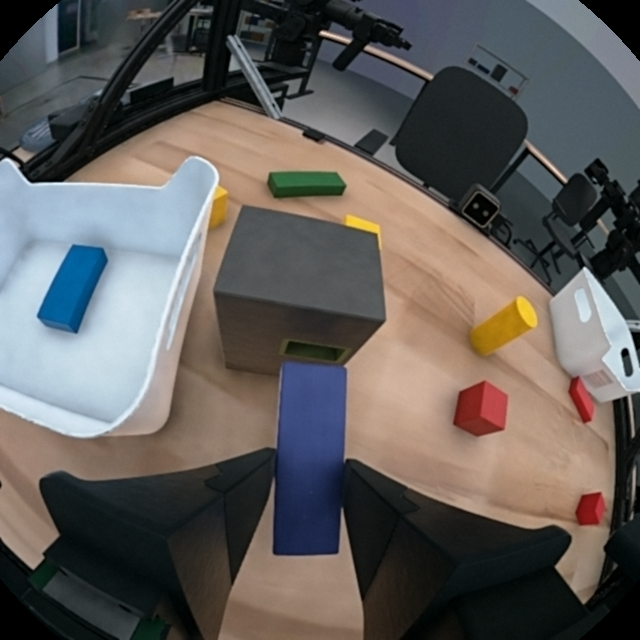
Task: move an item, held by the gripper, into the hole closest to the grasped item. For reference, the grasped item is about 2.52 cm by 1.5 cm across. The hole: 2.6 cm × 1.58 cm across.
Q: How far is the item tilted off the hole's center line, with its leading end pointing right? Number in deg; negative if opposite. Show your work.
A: Leading end at (312, 367)
50 mm back along its center line: (306, 491)
If it were straight, that would be at (304, 494)
The difference has a component of 1.4 px right
At about 2.69 px/mm, that's 1.4 / 2.69 = 0.5 mm
Its rear end leans asin(0.5 / 50) = 1° that way, so its leading end points left
Final answer: -1
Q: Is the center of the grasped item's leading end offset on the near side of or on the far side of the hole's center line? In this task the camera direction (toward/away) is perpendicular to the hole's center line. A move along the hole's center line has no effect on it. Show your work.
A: Leading end at (312, 367), hole at (314, 351)
Gap along the axis ≈ 12.2 mm
Pushed straight in, it lands at (314, 340)
Its miss has a component of 11.3 px to the near side
Scale that way ≈ 0.93 px/mm
Offset = 11.3 / 0.93 = 12.2 mm
Final answer: near side
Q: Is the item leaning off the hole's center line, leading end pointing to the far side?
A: no
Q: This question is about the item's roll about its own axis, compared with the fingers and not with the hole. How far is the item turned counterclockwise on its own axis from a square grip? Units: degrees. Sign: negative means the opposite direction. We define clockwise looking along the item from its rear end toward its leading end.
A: -9
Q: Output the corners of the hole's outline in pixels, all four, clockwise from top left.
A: (288, 340), (346, 349), (336, 361), (283, 354)
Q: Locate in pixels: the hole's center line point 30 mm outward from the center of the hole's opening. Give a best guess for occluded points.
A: (310, 416)
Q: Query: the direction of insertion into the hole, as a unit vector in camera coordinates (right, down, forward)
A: [0.05, -0.87, 0.50]
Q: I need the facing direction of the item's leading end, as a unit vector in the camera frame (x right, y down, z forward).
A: [0.05, -0.93, 0.37]
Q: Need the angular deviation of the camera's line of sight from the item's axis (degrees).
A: 78°
